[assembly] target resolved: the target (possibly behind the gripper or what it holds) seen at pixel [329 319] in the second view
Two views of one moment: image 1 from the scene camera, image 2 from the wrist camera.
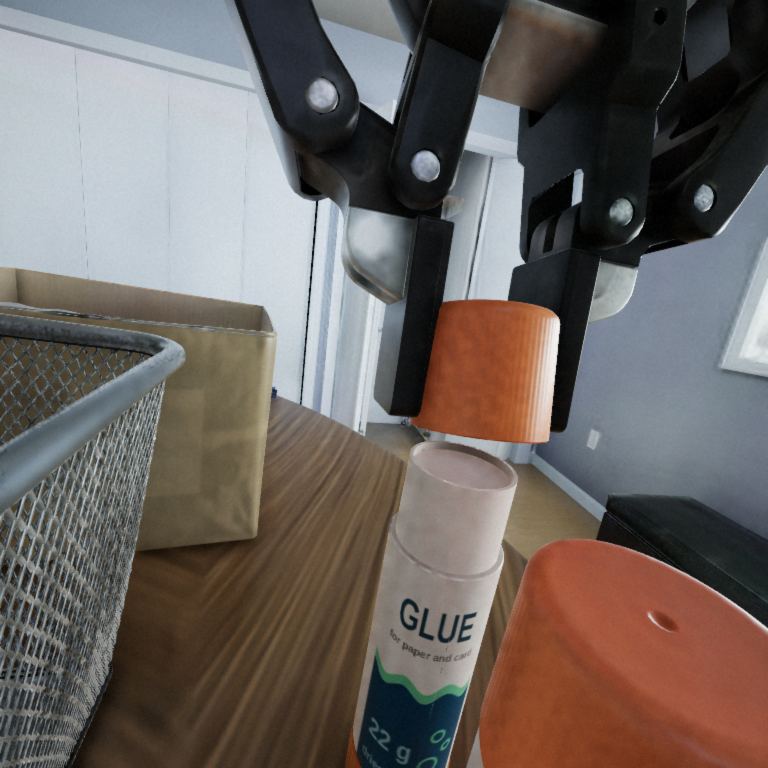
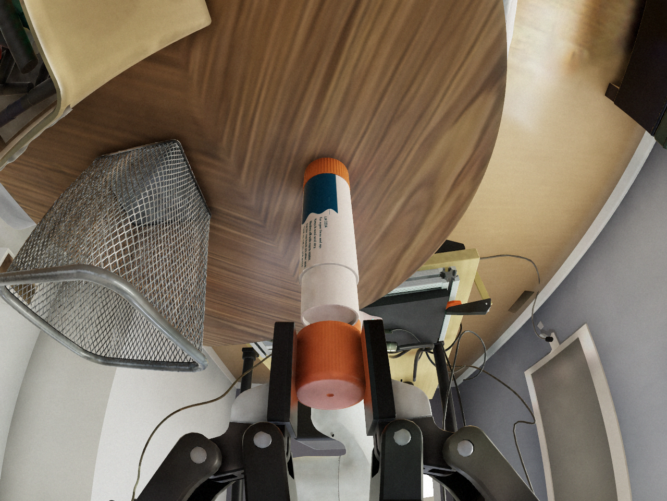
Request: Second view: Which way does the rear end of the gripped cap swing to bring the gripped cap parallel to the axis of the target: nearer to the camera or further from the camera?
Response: further
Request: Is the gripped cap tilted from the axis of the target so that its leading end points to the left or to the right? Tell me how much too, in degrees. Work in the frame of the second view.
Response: 0°
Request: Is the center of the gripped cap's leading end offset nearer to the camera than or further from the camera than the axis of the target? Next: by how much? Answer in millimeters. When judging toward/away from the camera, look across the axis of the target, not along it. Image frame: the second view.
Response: further, 3 mm
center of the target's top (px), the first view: (462, 462)
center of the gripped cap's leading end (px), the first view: (476, 430)
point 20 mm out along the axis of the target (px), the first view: (482, 376)
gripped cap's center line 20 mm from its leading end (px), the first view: (486, 335)
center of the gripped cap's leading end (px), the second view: (329, 342)
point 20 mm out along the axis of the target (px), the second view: (330, 365)
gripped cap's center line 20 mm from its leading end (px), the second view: (330, 384)
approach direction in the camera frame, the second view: [-0.03, -0.76, 0.65]
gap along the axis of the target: 9 mm
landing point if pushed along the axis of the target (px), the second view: (328, 323)
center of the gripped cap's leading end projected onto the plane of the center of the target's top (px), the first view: (466, 469)
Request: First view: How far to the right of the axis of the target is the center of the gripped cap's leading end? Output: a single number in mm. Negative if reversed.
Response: 1
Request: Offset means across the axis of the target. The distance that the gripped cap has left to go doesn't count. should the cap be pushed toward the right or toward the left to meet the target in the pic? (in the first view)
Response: toward the left
